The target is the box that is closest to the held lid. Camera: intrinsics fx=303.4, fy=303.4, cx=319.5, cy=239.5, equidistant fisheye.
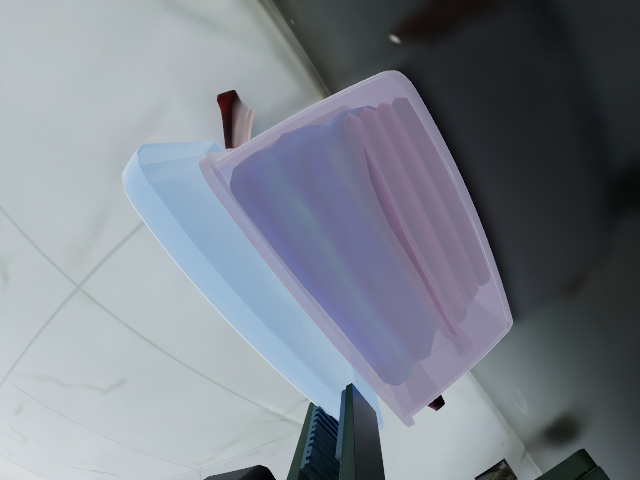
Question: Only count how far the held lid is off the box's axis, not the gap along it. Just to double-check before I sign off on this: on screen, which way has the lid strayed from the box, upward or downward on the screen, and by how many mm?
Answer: Upward, 17.1 mm
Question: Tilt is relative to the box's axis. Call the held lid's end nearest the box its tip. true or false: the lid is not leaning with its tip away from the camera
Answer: true
